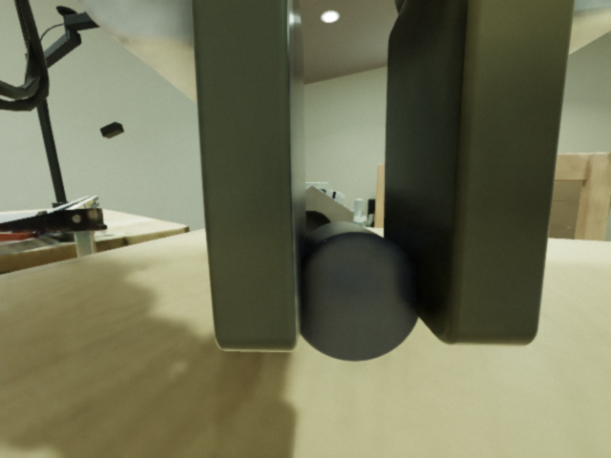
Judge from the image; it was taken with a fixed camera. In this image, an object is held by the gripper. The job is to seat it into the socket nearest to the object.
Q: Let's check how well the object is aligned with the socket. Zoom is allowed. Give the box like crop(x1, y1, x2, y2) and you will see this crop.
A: crop(210, 150, 430, 370)
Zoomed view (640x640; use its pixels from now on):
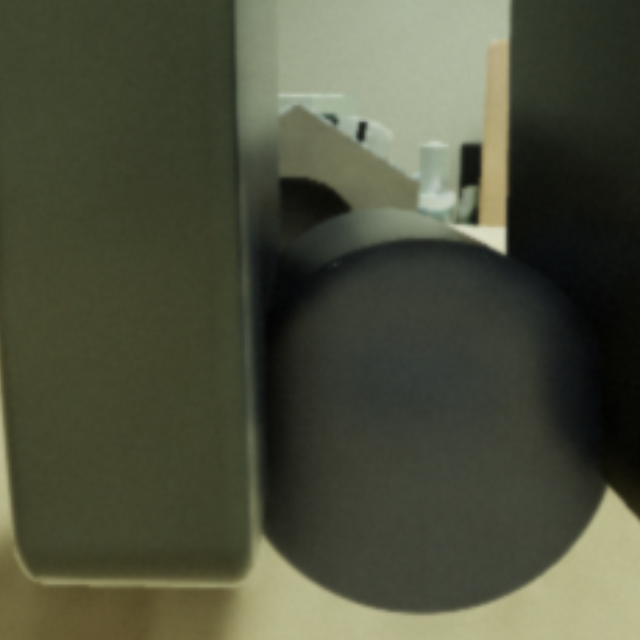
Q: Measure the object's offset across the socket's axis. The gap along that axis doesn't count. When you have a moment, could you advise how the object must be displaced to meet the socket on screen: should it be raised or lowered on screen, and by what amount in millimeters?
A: Lowered, 3 mm
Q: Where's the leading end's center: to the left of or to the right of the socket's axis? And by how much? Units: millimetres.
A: Right, 5 mm
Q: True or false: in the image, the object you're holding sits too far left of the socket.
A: False
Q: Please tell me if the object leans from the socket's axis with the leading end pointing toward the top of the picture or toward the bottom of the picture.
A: Down
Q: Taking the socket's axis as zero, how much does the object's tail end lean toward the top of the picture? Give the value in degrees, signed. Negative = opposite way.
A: +5.1
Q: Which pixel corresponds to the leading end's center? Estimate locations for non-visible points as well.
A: (380, 340)
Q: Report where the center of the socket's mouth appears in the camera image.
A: (291, 246)
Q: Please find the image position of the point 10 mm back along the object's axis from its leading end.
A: (405, 397)
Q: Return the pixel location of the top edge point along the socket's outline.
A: (292, 176)
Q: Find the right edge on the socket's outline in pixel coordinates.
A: (362, 246)
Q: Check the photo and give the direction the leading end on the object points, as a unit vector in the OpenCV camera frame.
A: [0.03, -0.10, 0.99]
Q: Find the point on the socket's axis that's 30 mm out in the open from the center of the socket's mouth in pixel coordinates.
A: (292, 330)
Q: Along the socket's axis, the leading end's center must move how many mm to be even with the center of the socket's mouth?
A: Can't tell exactly when looking along the axis: about 33 to 44 mm. A look from the side would help.
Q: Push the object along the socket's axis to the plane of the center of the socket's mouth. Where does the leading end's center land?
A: (335, 217)
